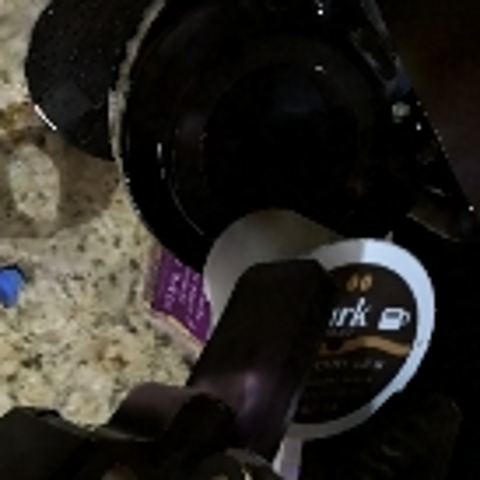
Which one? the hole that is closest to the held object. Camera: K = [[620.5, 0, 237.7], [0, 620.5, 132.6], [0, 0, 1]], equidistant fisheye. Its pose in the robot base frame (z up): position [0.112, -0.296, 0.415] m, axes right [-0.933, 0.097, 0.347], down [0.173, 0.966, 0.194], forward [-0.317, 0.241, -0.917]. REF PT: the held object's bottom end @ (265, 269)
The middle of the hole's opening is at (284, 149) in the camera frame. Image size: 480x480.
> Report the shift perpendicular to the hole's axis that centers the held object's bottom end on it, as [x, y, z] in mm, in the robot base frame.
[-9.9, -32.1, 0.0]

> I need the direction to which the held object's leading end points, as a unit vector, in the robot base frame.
[-0.01, -0.02, -1.00]

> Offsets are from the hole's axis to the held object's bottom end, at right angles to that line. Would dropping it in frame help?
No

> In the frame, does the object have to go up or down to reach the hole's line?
It has to go up in the frame.

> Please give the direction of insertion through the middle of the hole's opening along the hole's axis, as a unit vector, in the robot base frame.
[0.00, 0.00, -1.00]

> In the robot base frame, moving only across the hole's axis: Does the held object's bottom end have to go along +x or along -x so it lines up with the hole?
-x

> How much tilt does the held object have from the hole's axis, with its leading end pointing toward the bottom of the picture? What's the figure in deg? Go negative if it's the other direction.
-1

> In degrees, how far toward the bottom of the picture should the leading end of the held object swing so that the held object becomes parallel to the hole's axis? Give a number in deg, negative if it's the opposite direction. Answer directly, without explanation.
1
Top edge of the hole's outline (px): (285, 62)
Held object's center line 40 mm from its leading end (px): (333, 340)
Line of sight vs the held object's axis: 34 degrees
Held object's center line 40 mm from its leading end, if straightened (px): (334, 337)
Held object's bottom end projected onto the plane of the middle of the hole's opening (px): (260, 264)
